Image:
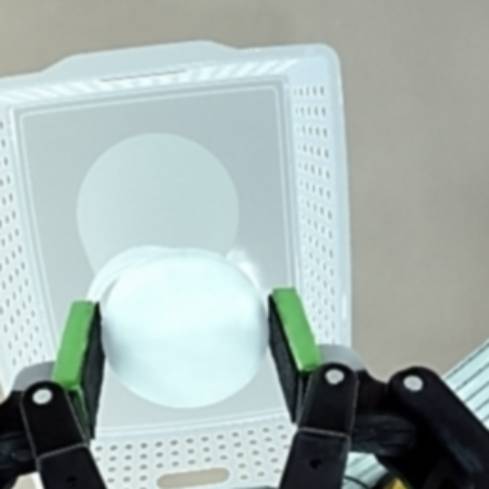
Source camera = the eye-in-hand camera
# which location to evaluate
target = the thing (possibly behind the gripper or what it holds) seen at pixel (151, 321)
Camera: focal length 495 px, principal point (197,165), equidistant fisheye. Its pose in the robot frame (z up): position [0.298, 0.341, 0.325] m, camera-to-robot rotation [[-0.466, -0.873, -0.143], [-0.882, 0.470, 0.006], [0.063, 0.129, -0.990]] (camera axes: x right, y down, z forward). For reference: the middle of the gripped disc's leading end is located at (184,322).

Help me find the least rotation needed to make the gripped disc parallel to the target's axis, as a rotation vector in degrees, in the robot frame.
[1, -1, 0]
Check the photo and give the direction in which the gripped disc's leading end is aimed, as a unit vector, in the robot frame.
[-0.01, -0.01, -1.00]
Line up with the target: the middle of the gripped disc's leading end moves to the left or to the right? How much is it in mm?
left, 11.3 mm
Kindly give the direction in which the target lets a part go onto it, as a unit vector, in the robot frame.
[0.00, 0.00, -1.00]
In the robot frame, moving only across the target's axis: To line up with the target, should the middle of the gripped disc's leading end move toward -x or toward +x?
+x
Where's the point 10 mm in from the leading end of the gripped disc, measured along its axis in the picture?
(185,335)
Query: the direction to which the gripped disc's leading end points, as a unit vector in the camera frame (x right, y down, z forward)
[-0.05, -0.13, 0.99]
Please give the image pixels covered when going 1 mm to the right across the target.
3.0
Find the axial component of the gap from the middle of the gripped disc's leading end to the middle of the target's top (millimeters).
1.1 mm
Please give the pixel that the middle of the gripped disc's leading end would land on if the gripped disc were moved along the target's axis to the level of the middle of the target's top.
(184,320)
